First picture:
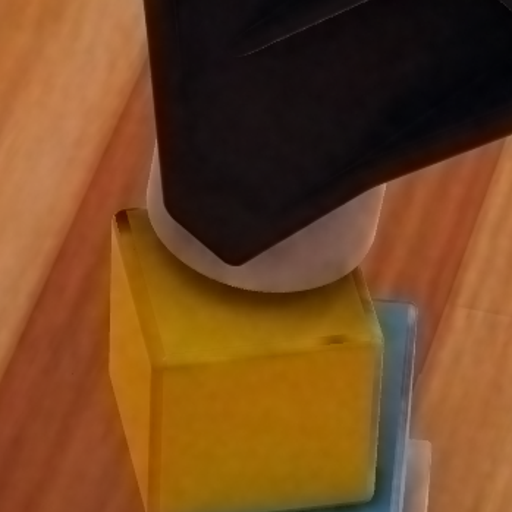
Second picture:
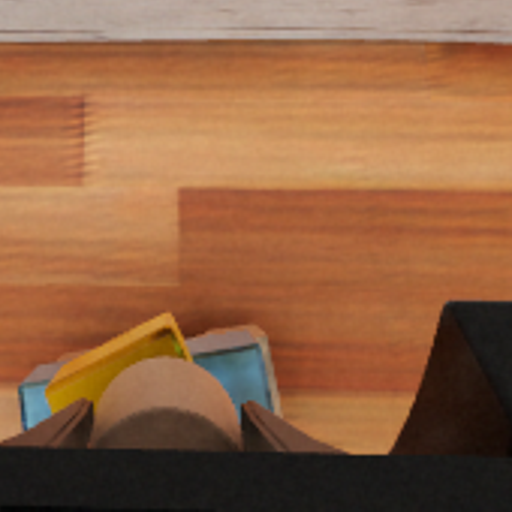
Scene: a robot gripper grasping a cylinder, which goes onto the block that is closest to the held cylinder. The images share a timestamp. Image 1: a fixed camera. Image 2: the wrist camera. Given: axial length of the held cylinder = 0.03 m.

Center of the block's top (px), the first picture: [246, 270]
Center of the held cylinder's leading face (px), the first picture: [260, 216]
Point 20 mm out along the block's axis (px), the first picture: [251, 149]
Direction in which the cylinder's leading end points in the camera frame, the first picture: [-0.17, 0.73, 0.67]
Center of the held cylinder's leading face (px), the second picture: [166, 435]
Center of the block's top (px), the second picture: [137, 428]
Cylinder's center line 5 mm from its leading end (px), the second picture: [166, 444]
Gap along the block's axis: 4.2 mm
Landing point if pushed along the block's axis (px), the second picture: [166, 429]
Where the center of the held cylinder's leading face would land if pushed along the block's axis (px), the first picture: [259, 240]

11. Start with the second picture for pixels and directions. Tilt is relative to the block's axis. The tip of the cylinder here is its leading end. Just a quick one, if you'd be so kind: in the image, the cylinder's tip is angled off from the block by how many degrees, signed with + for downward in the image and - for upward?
-7°

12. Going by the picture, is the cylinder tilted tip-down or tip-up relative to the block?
tip-up

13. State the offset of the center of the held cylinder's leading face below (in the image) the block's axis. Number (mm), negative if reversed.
0.1

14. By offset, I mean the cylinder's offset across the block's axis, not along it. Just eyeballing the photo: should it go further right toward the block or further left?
It should go further left.

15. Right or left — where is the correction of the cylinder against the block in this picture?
Left
